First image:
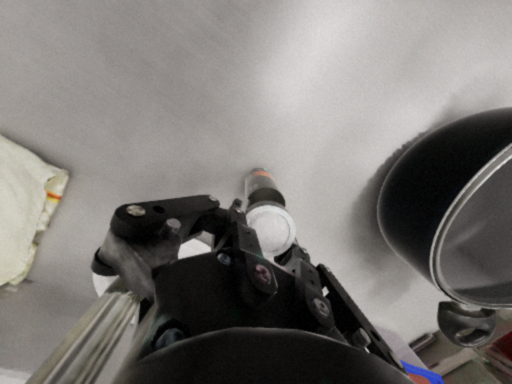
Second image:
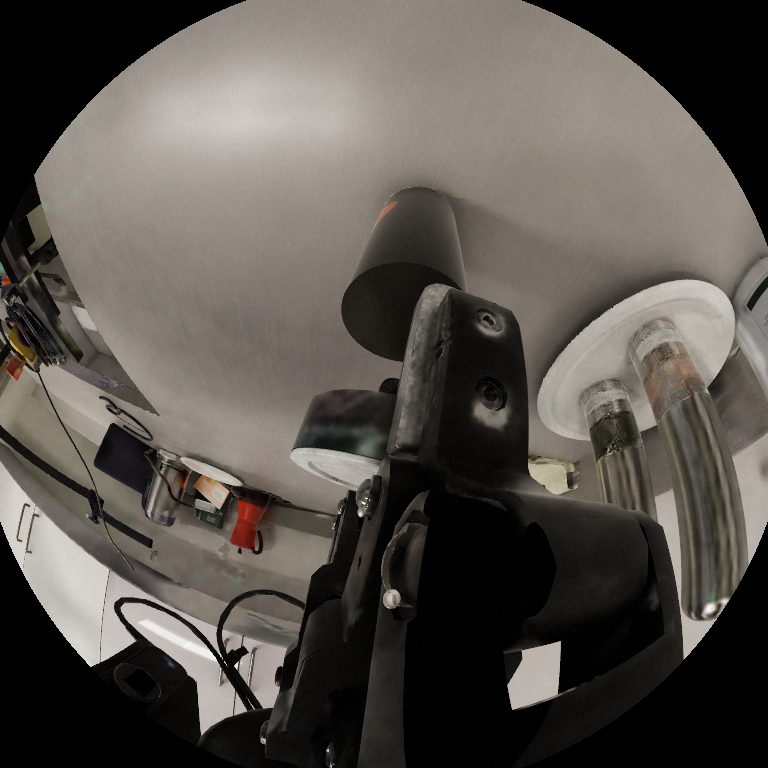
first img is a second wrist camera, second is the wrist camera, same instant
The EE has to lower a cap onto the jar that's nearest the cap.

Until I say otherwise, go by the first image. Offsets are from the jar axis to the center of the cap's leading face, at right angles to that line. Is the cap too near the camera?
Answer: Yes

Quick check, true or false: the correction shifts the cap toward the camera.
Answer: False

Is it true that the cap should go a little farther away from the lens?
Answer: Yes

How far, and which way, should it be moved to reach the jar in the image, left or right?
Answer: 3.0 mm right

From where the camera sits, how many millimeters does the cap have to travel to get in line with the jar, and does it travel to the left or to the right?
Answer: 3.0 mm, to the right

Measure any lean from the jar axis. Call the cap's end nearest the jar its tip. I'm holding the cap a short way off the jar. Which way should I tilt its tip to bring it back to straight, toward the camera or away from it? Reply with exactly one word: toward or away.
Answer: toward

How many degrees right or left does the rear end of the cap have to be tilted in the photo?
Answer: 2° right.
